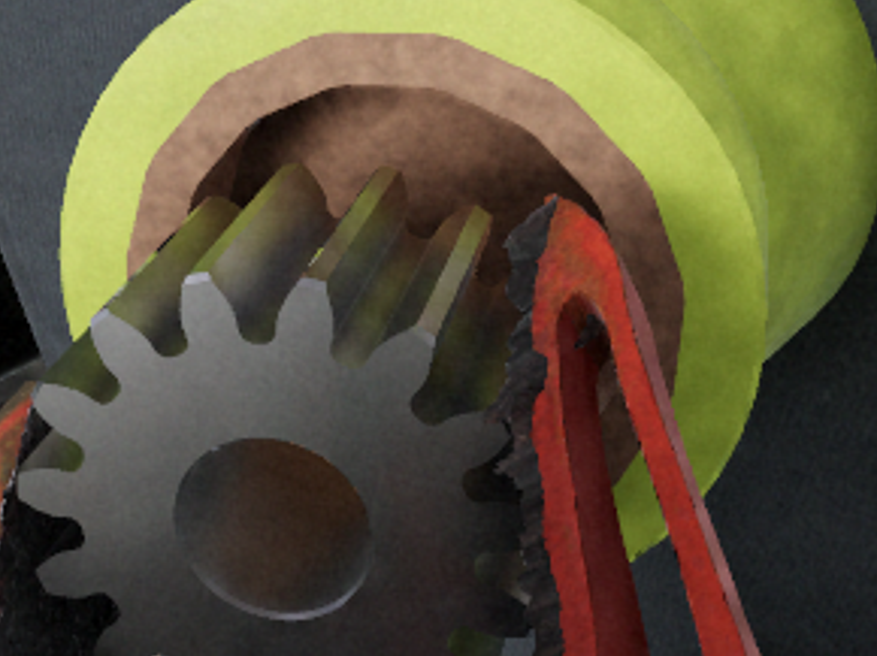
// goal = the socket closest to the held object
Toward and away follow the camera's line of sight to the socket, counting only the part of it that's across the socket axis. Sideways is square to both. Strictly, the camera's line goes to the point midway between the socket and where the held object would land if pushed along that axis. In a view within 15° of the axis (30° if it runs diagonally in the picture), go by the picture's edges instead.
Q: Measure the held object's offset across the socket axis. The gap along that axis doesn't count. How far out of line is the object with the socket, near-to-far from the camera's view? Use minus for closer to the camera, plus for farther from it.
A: +5.1 mm
